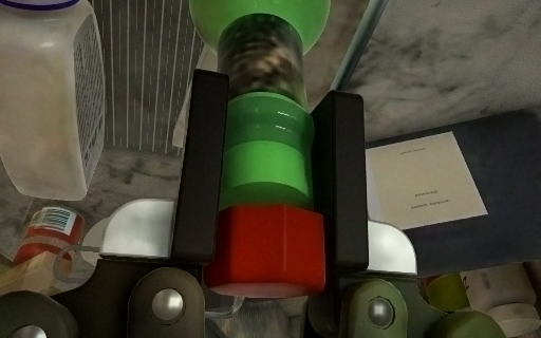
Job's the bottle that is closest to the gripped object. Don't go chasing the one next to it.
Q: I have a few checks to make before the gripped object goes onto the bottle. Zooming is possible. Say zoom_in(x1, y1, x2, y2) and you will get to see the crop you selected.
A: zoom_in(190, 130, 380, 320)
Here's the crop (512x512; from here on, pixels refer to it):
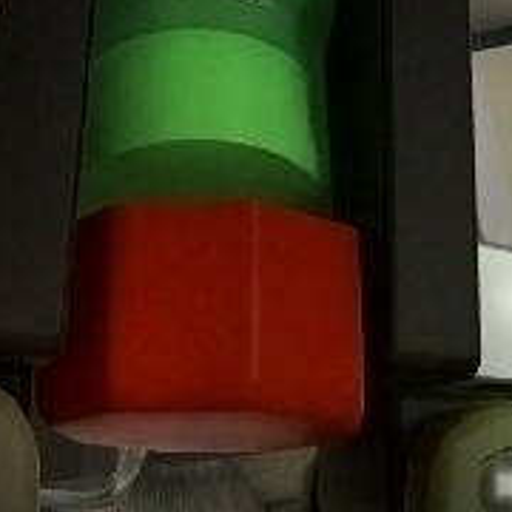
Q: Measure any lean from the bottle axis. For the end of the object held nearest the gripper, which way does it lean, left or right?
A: left
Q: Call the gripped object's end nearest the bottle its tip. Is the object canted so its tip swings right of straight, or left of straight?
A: Right
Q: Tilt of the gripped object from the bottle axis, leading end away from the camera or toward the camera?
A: Toward
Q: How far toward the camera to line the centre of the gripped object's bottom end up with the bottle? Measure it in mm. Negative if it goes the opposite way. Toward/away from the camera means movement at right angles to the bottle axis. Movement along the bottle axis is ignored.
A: -2.6
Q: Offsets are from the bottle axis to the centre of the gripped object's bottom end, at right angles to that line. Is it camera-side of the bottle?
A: Yes.
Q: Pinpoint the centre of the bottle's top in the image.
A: (196, 225)
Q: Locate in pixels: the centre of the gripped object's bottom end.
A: (205, 250)
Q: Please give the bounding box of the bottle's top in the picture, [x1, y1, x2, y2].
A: [57, 137, 333, 298]
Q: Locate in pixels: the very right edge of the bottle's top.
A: (335, 223)
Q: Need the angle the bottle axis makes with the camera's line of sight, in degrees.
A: 55 deg
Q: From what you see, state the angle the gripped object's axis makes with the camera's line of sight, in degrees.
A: 73 deg
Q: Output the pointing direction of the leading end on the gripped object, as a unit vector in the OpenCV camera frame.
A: [0.01, -0.92, 0.40]
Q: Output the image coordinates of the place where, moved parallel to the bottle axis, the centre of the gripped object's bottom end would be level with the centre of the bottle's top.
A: (204, 206)
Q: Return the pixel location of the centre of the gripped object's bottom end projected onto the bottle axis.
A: (196, 269)
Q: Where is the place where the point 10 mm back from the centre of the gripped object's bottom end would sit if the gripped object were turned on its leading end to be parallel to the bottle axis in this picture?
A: (207, 370)
